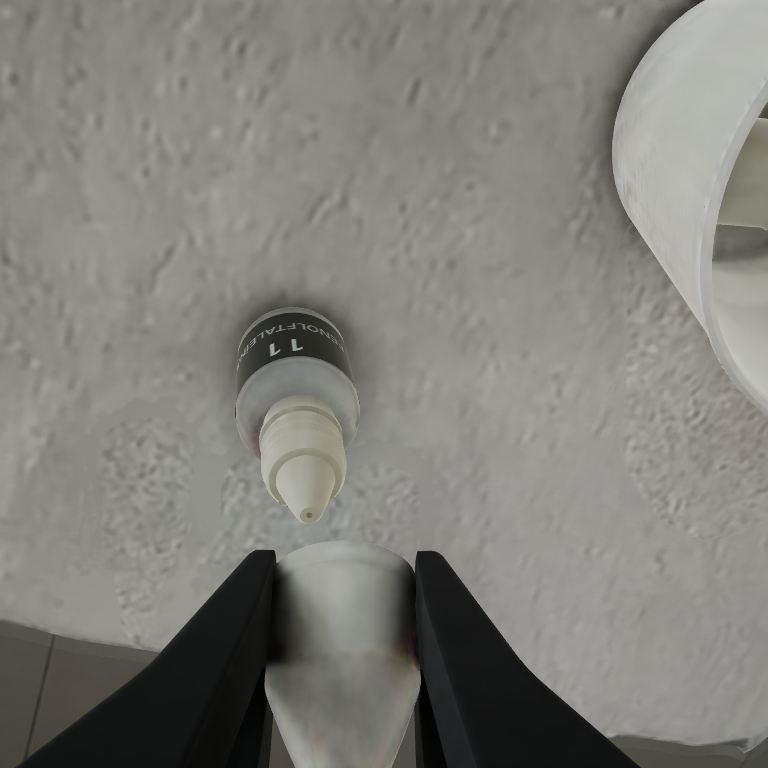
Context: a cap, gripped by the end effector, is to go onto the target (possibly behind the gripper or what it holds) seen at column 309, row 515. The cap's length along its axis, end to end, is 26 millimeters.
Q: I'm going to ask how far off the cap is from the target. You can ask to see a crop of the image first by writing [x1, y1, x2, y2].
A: [130, 358, 540, 768]
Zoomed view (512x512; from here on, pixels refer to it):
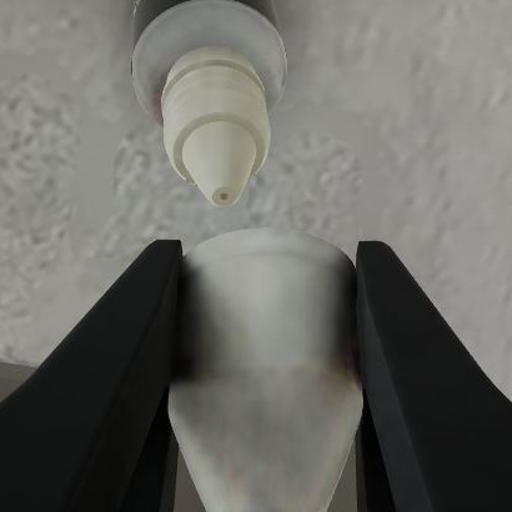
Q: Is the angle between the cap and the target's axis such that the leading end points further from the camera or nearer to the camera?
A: Nearer
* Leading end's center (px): (264, 279)
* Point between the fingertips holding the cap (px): (269, 284)
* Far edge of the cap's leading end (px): (269, 327)
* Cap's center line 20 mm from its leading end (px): (267, 469)
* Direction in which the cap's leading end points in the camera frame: [-0.05, -0.71, 0.71]
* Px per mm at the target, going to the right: 8.6
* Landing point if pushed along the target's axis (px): (256, 194)
